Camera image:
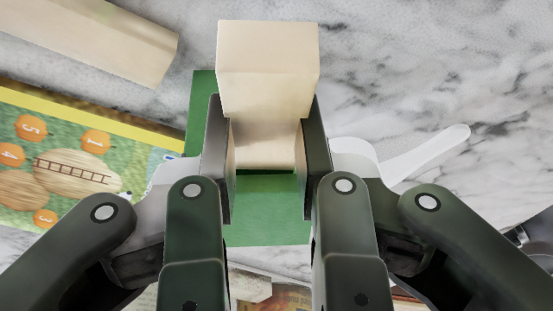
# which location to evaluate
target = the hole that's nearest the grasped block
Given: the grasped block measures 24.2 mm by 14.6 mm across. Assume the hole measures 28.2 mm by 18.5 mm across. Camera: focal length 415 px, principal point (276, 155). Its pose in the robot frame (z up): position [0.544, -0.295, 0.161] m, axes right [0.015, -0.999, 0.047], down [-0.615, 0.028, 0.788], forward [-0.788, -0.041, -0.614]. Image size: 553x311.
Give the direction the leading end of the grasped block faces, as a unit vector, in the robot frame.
[-0.95, 0.01, -0.32]
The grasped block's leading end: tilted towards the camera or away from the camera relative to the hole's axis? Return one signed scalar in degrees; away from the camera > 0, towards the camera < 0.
19
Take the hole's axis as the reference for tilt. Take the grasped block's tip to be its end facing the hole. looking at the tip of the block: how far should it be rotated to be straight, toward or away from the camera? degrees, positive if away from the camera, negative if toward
-19°
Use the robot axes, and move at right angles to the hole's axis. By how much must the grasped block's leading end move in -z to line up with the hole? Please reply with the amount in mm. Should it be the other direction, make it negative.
0.5
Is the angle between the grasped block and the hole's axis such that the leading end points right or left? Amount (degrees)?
Left, 1°
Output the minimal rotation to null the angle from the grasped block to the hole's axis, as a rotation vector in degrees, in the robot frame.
[0, 19, 1]
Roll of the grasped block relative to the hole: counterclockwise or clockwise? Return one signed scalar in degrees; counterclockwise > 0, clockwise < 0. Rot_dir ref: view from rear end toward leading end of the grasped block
-2
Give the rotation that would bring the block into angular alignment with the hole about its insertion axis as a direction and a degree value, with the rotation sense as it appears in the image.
anticlockwise 2 deg
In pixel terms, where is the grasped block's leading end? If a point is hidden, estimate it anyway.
(264, 152)
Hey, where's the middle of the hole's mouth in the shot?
(263, 156)
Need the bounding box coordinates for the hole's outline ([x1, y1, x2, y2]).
[228, 138, 299, 175]
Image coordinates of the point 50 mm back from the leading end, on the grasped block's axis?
(266, 95)
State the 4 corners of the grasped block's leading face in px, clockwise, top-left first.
(235, 135), (293, 136), (294, 170), (233, 169)
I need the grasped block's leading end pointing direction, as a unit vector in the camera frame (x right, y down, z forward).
[-0.04, 0.33, 0.94]
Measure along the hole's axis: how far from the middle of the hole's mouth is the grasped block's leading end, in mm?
2.9 mm
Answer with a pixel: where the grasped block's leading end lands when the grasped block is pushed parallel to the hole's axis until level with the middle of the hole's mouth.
(264, 157)
